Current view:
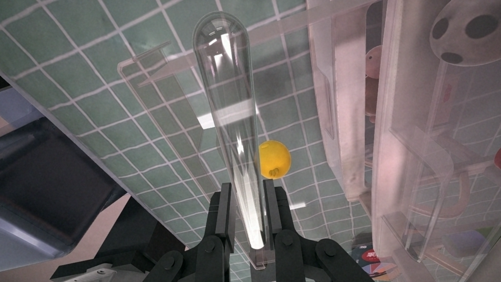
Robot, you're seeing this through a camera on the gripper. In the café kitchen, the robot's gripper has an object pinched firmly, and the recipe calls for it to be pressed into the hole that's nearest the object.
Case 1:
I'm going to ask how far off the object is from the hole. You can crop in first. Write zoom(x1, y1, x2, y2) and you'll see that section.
zoom(200, 172, 310, 282)
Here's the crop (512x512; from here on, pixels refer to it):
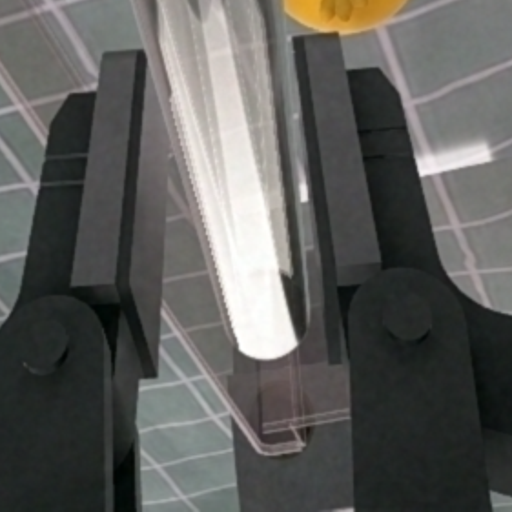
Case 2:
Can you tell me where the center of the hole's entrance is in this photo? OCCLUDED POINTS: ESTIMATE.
[280, 419]
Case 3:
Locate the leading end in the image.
[266, 312]
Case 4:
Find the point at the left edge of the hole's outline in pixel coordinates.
[249, 419]
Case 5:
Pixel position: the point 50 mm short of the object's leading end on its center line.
[248, 216]
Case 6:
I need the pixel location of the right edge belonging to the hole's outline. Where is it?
[310, 418]
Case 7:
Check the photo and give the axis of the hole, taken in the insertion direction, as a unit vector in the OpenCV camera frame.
[0.07, 0.66, 0.75]
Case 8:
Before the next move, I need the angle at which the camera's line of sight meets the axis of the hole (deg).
10°
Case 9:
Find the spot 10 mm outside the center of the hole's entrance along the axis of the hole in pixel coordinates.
[279, 413]
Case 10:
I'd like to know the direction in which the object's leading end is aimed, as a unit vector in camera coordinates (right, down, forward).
[0.09, 0.70, 0.71]
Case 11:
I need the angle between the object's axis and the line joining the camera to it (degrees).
18°
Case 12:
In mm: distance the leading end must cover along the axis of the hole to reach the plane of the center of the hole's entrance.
Can't tell exactly from nearly end-on: probably 175 to 216 mm. A look from the side would help.
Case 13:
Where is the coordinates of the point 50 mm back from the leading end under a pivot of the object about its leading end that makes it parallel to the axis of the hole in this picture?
[254, 230]
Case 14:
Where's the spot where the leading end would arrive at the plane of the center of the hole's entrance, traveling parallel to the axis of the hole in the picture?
[286, 455]
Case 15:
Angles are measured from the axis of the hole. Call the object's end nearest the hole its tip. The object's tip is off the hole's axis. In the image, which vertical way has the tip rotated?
Down
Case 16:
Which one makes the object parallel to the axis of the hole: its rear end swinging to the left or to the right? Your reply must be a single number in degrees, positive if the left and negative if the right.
-1
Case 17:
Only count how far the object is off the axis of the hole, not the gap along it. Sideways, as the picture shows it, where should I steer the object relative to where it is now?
Further left
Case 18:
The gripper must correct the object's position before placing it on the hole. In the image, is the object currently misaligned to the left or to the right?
To the right
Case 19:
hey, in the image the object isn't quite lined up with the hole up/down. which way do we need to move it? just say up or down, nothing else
up
